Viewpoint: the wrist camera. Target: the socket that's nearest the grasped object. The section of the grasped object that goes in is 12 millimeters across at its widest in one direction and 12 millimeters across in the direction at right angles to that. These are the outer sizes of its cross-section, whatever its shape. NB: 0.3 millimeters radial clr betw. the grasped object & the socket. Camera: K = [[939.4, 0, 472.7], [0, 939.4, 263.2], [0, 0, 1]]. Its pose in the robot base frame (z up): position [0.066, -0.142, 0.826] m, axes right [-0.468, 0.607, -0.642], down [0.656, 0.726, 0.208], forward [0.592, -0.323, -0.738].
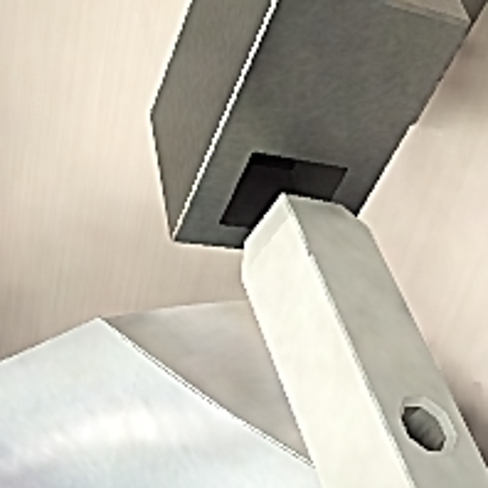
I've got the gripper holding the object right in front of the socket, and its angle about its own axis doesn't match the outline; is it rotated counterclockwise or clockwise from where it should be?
It's rotated 11° clockwise from where it should be.
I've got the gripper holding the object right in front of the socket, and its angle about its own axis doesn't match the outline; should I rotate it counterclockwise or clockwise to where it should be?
Rotate it 11° counterclockwise.
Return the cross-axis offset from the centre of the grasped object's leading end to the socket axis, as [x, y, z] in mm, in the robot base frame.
[-1.5, -0.5, 1.1]
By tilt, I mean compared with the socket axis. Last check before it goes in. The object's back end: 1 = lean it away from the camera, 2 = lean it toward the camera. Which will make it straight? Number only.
2
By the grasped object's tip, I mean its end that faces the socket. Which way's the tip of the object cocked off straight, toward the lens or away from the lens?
Toward
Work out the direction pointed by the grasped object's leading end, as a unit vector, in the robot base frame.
[0.00, -0.97, -0.26]
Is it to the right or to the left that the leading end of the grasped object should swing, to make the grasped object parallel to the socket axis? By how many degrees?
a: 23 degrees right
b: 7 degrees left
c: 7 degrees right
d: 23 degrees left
c
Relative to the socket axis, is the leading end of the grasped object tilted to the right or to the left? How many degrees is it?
Left, 7 degrees
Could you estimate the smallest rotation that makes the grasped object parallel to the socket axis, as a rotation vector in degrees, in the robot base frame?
[8, 0, 0]
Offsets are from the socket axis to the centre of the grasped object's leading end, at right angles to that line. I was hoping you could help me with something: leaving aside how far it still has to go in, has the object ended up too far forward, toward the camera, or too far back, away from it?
back
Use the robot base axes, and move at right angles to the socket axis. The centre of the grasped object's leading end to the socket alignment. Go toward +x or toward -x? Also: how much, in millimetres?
-x, 1.5 mm
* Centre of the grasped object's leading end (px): (292, 222)
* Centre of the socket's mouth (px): (283, 196)
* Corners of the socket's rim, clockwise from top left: (252, 151), (348, 168), (311, 236), (218, 224)
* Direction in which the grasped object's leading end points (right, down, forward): [-0.42, -0.76, 0.50]
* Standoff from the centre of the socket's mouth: 3.0 mm
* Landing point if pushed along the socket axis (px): (288, 205)
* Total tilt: 8 degrees
